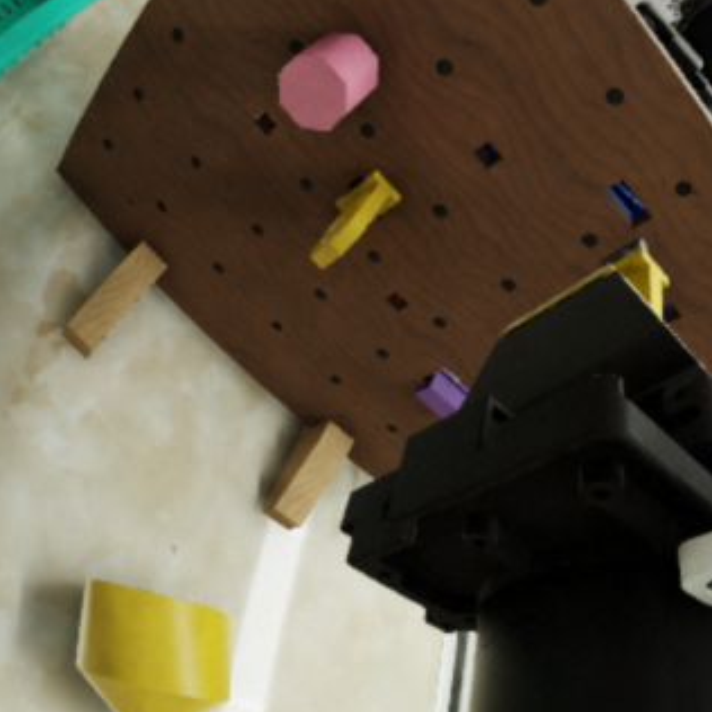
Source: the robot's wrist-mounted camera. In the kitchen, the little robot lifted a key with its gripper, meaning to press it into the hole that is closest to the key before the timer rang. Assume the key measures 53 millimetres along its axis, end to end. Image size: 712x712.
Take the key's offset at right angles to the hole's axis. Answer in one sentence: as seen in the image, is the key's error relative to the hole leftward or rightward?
Its error is rightward.
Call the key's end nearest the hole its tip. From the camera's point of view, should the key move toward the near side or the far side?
Toward the near side.
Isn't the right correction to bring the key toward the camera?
Yes
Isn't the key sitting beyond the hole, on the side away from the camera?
Yes
